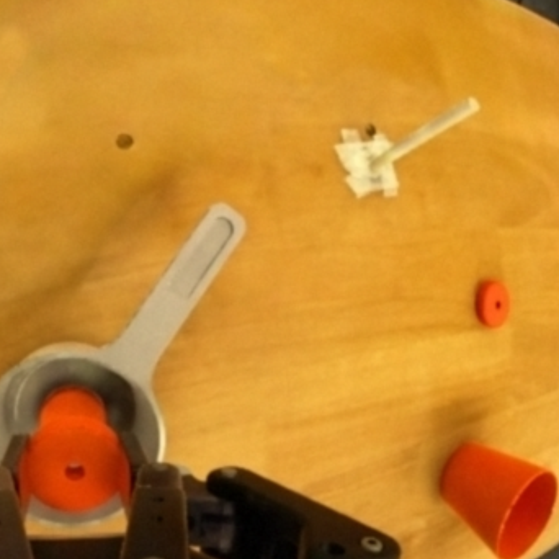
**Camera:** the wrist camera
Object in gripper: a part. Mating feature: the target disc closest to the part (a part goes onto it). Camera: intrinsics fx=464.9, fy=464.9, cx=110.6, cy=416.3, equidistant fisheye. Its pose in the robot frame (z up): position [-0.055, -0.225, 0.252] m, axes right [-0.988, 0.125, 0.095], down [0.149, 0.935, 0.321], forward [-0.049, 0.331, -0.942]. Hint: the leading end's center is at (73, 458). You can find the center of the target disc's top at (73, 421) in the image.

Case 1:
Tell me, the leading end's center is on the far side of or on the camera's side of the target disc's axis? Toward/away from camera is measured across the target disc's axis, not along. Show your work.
Leading end at (73, 458), target disc at (73, 421)
Gap along the axis ≈ 77.6 mm
Pushed straight on, it lands at (71, 399)
Its miss has a component of 21.7 px towards the camera
Scale that way ≈ 1.77 px/mm
Offset = 21.7 / 1.77 = 12.3 mm
Final answer: camera's side

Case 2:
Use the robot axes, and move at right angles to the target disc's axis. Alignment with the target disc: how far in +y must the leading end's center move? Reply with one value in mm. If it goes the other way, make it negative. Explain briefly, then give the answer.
Move right ≈ 0.4 mm, along [-0.99, 0.11, 0.00]
Move away from the camera ≈ 12.2 mm, along [0.11, 0.99, 0.00]
y: 0.4 × 0.11 + 12.2 × 0.99 = 12.1 mm
Final answer: 12.1

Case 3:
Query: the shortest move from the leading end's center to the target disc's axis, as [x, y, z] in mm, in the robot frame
[0.8, 12.2, 0.0]

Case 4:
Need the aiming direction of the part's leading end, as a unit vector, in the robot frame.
[-0.02, -0.11, -0.99]

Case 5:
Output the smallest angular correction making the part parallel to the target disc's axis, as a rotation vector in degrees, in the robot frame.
[7, -1, 0]
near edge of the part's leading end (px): (71, 414)
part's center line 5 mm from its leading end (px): (74, 465)
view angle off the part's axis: 30°
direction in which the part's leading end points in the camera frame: [-0.09, -0.43, 0.90]
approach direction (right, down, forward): [-0.09, -0.32, 0.94]
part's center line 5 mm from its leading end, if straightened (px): (74, 464)
